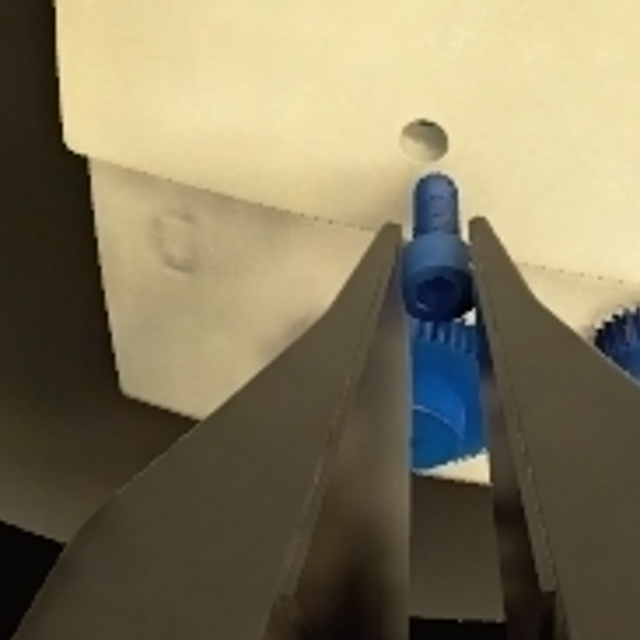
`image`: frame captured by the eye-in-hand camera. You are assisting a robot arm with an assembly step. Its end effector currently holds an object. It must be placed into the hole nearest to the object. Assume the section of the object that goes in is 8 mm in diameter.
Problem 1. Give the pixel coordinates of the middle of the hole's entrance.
[423, 142]
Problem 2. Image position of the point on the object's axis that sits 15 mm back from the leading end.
[437, 242]
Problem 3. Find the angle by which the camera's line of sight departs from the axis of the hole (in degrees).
32
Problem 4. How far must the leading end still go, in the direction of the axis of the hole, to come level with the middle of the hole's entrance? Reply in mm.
2.6 mm
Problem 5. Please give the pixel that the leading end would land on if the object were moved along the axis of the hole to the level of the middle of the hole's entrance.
[437, 182]
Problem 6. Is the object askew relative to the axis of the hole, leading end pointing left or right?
left
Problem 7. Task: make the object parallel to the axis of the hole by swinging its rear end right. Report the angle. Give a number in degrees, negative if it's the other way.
-6
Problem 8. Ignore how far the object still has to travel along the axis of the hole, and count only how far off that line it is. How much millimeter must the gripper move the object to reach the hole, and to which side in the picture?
3.8 mm to the left
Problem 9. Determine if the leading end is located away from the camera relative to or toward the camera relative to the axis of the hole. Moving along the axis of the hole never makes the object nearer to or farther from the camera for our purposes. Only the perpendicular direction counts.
away
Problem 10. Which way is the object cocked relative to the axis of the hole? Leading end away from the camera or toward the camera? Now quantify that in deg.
2° away
